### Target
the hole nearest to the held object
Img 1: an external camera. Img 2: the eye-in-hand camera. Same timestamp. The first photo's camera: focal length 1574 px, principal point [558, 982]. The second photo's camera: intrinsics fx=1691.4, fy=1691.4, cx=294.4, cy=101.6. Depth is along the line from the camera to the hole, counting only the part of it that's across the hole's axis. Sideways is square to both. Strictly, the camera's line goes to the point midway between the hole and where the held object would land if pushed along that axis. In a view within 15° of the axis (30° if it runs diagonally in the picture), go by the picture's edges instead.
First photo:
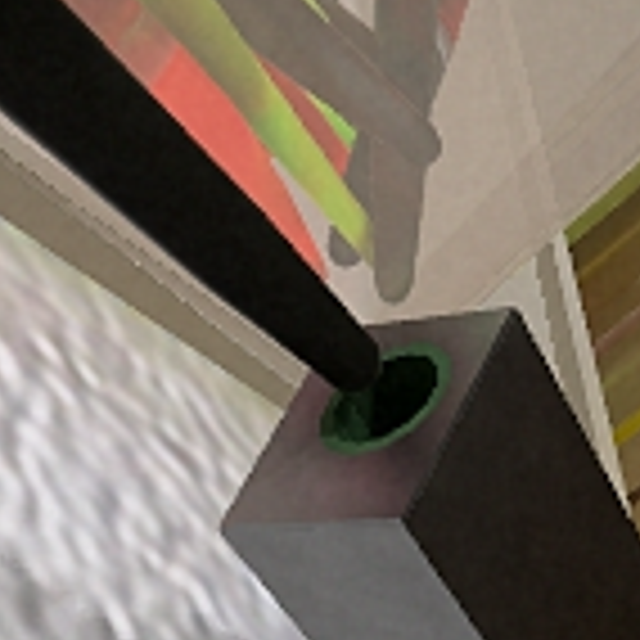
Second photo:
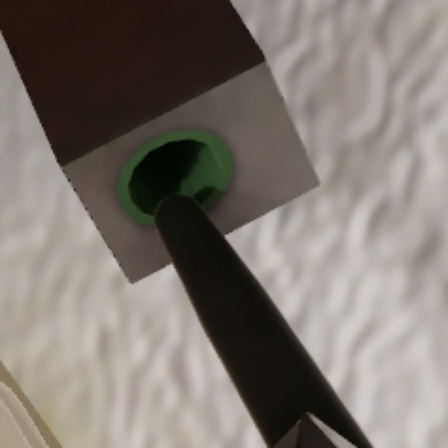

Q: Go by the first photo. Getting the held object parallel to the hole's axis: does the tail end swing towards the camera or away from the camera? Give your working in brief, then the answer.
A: If it were straight, the held object would be seen about 61° from end-on
It's seen about 70° from end-on
Its tail end leans 70 - 61 = 9° away from the camera, so its leading end points towards the camera
Answer: towards
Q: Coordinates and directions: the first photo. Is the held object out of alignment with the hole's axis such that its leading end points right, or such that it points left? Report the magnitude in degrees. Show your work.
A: Leading end at [369, 378]
30 mm back along its center line: [83, 107]
If it were straight, that would be at [158, 55]
The difference has a component of 93.5 px left
At about 13.5 px/mm, that's 93.5 / 13.5 = 6.9 mm
Its tail end leans asin(6.9 / 30) = 13° that way, so its leading end points right
Answer: right, 13°
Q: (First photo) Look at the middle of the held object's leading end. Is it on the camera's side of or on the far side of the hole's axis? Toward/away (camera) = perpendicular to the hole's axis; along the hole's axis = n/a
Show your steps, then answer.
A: The first photo: leading end at [369, 378], hole at [384, 398]
The second photo: leading end at [169, 203], hole at [175, 178]
Let g be the gap along the axis, d the offset away from the first photo's camera, and s the offset to the right in the first photo
s ≈ -0.1 mm
In the first photo it looks 2.1 mm out along the axis: 0.87 g + 0.5 d = 2.1
In the second photo it looks -1.8 mm across the axis (right is positive): -0.67 d - 0.74 s = -1.8
Solving: g = 0.8 mm, d = 2.8 mm
Answer: far side
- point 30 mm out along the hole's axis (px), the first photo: [174, 76]
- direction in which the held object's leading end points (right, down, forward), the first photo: [0.65, 0.45, 0.61]
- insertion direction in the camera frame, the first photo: [0.42, 0.49, 0.76]
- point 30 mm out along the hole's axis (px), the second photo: [273, 369]
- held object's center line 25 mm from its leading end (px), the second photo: [280, 383]
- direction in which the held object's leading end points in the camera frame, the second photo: [-0.49, -0.70, 0.52]
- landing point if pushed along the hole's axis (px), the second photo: [167, 199]
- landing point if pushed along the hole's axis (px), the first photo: [373, 384]
